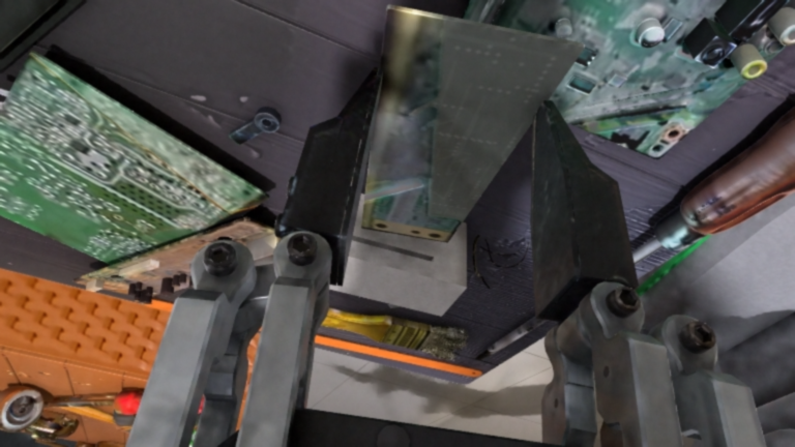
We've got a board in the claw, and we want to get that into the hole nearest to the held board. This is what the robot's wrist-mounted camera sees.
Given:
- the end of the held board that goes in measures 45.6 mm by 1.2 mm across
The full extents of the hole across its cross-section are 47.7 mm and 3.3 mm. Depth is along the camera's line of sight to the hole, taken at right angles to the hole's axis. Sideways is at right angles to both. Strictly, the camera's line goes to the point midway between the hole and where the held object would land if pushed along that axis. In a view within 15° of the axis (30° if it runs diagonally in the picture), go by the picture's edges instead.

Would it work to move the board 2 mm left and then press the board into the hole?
No. Tilt the board's tail end 3° right and 21° to the far side, pivoting on its leading end. Then make that move, and push it straight in.
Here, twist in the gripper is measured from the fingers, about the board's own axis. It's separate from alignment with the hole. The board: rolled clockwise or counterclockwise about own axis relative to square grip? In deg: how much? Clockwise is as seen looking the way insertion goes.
counterclockwise, 1°
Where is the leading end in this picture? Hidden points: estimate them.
[404, 234]
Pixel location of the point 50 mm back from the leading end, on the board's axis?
[419, 197]
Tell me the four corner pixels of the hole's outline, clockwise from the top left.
[350, 234], [434, 257], [433, 262], [349, 239]
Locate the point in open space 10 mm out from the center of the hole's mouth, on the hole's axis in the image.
[398, 238]
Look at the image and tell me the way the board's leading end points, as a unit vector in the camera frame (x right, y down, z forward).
[-0.11, 0.33, 0.94]
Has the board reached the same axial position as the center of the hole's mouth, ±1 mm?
no
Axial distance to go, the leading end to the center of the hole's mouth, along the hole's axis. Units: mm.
14 mm
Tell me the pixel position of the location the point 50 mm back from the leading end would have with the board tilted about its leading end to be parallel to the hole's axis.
[441, 170]
